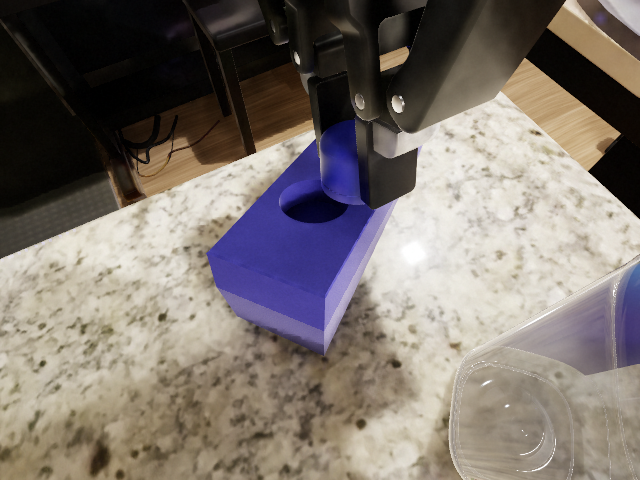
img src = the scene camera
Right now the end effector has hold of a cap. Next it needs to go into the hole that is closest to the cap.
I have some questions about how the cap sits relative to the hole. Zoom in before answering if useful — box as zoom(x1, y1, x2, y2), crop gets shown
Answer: zoom(200, 110, 490, 400)
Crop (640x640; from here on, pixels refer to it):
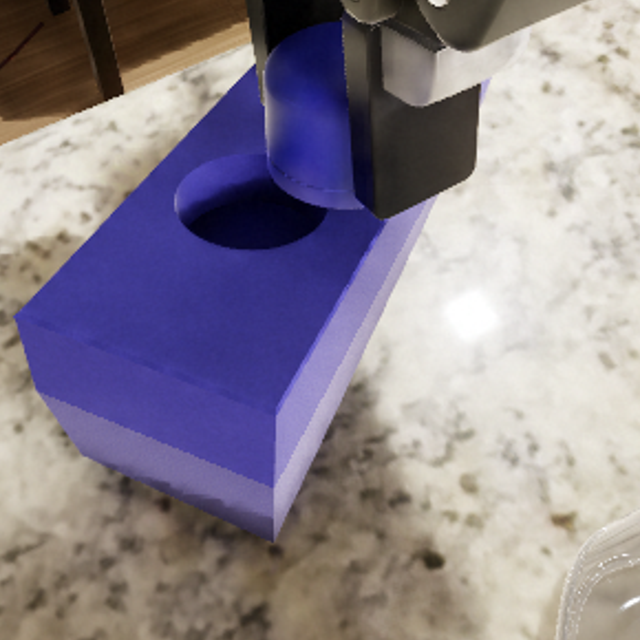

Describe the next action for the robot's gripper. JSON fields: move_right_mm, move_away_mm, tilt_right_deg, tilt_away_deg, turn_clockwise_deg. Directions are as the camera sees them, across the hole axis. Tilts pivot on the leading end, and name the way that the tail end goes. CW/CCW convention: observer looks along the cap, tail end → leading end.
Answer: {"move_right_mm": -18.5, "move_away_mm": 2.7, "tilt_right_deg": 4, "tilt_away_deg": 0, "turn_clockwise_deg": 0}
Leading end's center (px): (347, 159)
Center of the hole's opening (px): (251, 198)
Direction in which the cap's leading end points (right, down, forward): [0.06, 0.71, 0.70]
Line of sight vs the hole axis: 52 degrees
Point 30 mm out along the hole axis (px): (251, 67)
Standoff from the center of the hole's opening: 12.6 mm
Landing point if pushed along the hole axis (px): (342, 210)
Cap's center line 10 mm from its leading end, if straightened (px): (351, 114)
